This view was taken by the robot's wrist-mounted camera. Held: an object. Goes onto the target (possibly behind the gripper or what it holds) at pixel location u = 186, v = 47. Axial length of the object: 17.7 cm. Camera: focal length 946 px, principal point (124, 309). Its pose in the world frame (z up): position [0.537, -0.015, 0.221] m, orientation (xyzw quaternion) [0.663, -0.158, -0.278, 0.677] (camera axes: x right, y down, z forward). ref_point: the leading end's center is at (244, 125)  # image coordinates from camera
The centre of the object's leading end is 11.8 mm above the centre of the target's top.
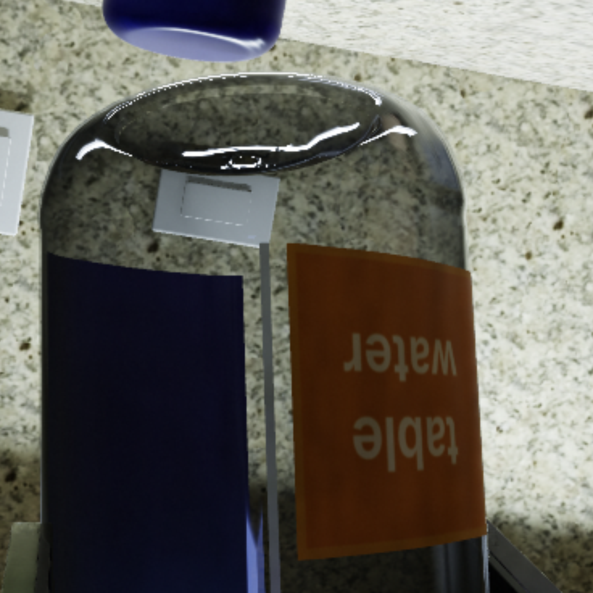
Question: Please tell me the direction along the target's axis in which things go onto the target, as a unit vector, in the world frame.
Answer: [0.00, 0.00, -1.00]
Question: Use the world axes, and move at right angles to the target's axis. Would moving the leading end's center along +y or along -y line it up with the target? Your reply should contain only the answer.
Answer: +y
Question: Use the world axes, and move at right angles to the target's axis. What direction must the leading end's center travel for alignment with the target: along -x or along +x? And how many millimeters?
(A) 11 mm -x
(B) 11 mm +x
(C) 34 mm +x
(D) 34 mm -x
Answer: A
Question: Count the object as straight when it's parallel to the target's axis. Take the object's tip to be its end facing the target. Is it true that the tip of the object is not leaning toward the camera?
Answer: Yes
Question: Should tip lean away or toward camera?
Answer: toward
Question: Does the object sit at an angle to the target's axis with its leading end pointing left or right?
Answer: Left
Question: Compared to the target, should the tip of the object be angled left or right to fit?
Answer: Right.
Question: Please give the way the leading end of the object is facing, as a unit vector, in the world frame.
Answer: [-0.25, -0.06, -0.97]
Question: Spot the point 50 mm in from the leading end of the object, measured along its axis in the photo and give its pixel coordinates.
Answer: (252, 423)
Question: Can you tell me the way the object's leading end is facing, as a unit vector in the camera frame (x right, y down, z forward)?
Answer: [-0.01, -0.99, 0.12]
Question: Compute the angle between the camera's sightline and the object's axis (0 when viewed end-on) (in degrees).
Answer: 72°
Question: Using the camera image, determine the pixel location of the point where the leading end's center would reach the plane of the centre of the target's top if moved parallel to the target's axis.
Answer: (256, 55)
